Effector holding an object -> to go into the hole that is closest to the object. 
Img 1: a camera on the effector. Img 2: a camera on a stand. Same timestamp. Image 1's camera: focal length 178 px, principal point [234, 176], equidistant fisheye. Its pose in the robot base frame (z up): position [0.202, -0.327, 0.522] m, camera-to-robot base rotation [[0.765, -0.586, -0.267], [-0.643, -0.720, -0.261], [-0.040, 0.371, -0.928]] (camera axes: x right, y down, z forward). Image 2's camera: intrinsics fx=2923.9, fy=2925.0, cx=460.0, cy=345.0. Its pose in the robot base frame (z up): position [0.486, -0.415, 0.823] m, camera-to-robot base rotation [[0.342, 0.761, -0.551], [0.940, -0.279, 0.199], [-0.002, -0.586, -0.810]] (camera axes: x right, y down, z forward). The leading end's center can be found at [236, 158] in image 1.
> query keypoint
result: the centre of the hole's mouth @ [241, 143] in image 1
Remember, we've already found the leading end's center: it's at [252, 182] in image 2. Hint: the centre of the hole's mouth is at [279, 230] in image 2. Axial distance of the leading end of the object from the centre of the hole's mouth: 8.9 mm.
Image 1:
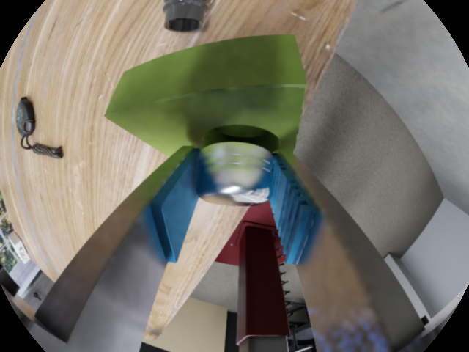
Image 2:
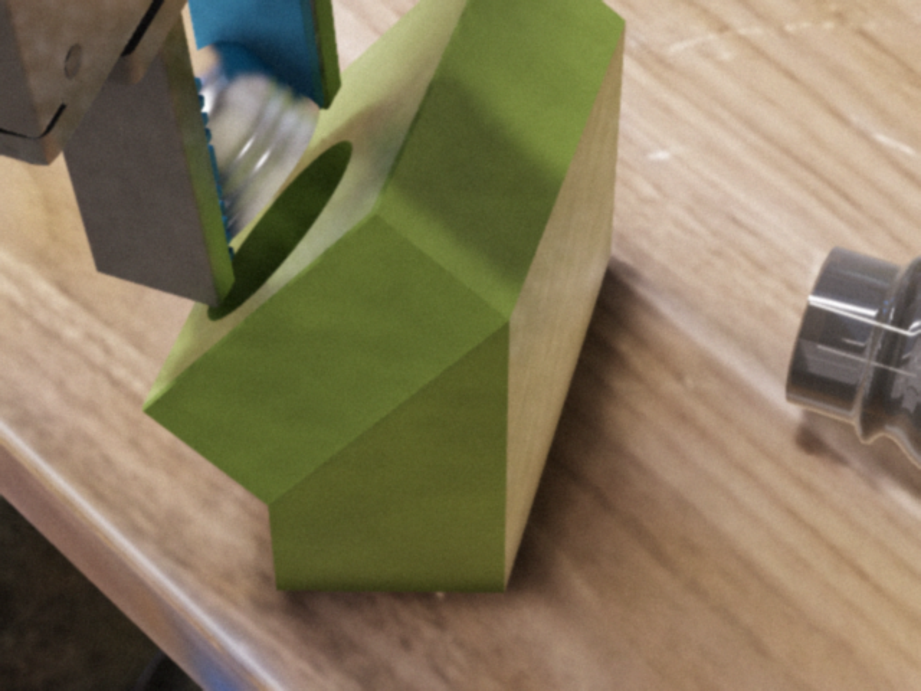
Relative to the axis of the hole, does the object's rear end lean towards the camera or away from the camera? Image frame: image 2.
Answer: towards
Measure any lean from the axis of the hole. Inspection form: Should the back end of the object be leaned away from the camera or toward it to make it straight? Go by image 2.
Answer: The back end should be leaned 3° away from the camera.
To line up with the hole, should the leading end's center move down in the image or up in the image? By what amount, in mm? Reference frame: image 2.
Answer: 3.5 mm down
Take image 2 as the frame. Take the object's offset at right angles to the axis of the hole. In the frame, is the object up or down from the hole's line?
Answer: It's up from the line in the frame.
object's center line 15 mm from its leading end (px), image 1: [234, 190]
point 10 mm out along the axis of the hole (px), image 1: [239, 163]
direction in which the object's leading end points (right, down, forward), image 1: [0.05, -0.96, 0.27]
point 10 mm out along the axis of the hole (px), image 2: [232, 193]
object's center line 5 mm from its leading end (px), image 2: [230, 164]
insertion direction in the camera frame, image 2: [0.76, 0.60, 0.27]
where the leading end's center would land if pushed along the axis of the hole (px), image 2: [293, 214]
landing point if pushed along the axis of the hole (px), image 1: [237, 140]
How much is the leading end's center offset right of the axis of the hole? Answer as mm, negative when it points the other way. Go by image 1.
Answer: -2.0
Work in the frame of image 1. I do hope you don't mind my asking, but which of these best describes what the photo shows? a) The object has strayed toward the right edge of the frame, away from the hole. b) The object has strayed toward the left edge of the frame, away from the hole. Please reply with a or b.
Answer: b
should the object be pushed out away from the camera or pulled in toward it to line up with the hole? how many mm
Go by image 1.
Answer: pushed out away from the camera, 3.4 mm
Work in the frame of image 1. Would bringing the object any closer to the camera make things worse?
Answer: Yes
